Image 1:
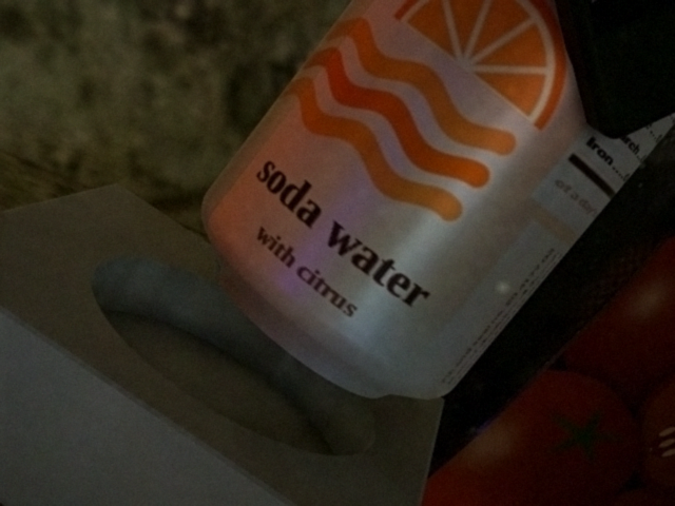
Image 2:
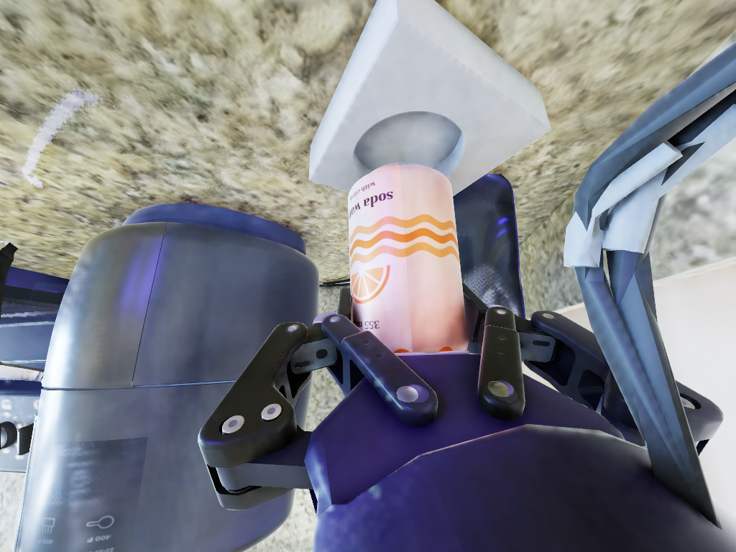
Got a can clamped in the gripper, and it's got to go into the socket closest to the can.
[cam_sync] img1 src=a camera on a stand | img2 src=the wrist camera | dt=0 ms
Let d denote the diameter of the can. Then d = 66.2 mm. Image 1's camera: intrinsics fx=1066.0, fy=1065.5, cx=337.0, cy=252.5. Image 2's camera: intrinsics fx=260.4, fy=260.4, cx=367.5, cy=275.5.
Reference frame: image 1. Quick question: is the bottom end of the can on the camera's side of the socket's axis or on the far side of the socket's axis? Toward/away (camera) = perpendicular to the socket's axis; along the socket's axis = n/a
Camera's side

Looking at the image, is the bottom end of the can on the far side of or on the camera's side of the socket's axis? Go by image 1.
Camera's side

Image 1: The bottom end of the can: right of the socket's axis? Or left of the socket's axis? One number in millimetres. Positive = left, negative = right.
-9

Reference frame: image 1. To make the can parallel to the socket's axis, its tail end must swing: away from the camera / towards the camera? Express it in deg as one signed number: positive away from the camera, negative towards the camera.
-4

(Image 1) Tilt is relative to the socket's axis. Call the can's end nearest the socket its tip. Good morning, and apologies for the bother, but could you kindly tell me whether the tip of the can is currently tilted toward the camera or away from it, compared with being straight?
Toward

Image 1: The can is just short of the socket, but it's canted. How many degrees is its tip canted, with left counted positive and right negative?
+6°

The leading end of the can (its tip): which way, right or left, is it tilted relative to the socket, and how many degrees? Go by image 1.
Left, 6°

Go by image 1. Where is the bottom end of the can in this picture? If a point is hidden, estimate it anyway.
[299, 327]

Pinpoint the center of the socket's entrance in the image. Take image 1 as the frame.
[238, 350]

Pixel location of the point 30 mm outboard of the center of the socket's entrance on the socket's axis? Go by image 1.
[310, 236]

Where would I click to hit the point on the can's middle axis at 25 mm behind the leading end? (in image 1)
[372, 236]

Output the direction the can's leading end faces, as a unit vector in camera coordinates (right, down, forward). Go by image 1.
[-0.61, 0.78, 0.15]

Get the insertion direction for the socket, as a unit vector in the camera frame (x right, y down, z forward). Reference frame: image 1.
[-0.53, 0.82, 0.22]

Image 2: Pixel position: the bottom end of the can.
[397, 183]

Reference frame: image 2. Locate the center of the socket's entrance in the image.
[407, 160]

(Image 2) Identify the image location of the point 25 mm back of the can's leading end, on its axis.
[400, 218]

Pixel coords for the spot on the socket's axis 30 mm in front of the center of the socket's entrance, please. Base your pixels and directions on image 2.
[410, 200]

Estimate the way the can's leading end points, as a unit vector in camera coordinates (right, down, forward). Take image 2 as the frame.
[-0.04, -0.98, 0.18]

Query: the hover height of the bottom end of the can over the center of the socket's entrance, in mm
13

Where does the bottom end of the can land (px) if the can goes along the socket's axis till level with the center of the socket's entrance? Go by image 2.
[396, 167]

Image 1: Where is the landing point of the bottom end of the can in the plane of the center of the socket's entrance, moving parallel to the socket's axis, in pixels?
[269, 374]
